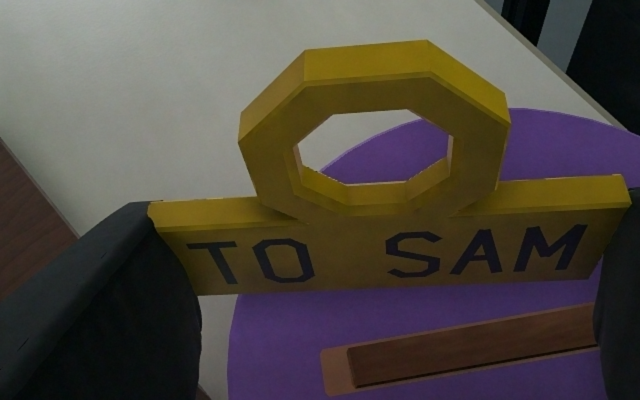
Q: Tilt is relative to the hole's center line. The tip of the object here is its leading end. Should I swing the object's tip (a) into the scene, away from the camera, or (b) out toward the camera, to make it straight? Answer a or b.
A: a
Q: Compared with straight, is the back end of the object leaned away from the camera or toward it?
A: Away from the camera
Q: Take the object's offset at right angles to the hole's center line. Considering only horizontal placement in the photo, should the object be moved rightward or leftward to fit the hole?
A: It should be moved rightward.
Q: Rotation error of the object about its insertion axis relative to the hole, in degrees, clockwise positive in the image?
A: +8
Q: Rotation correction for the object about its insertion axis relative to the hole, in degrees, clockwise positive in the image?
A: -8
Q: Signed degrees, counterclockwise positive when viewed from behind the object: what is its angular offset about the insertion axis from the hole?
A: -8
